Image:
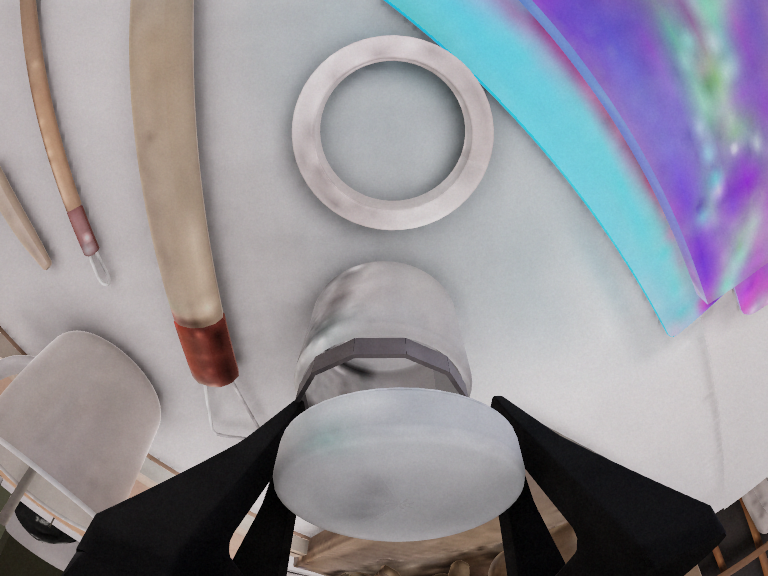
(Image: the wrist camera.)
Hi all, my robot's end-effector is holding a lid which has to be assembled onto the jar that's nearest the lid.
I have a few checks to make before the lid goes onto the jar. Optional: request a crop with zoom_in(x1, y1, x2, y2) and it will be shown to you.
zoom_in(230, 226, 580, 576)
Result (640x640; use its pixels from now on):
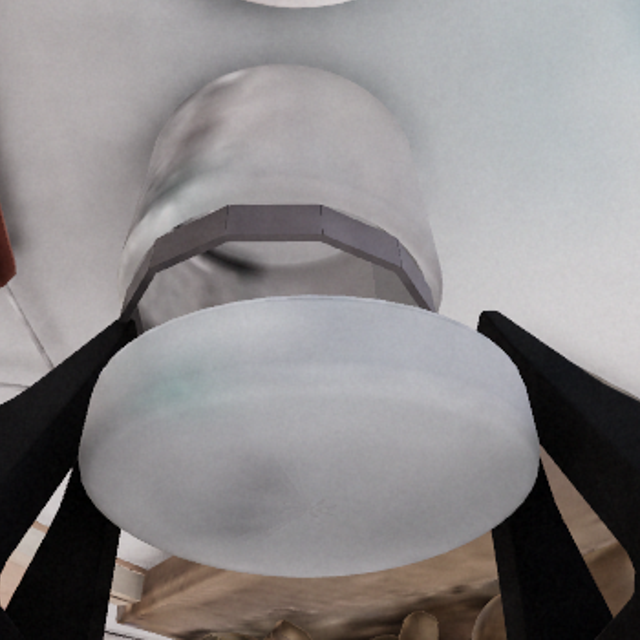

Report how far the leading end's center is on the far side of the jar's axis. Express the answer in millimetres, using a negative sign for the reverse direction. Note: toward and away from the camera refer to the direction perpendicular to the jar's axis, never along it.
-7.5

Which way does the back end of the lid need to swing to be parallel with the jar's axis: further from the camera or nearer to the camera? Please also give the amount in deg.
1° nearer

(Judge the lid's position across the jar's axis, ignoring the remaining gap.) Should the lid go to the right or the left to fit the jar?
It should go to the left.

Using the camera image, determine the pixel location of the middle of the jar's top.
[277, 350]

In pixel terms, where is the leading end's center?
[309, 440]

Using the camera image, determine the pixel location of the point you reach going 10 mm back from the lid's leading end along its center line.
[309, 502]

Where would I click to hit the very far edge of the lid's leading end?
[305, 525]

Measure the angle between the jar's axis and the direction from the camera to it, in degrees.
51

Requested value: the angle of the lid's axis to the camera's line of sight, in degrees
59

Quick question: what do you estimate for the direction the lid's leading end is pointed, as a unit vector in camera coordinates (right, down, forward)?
[0.02, -0.52, 0.86]

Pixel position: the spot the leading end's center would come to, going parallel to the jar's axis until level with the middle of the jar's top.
[307, 321]

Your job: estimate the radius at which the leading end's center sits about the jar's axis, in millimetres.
9.0
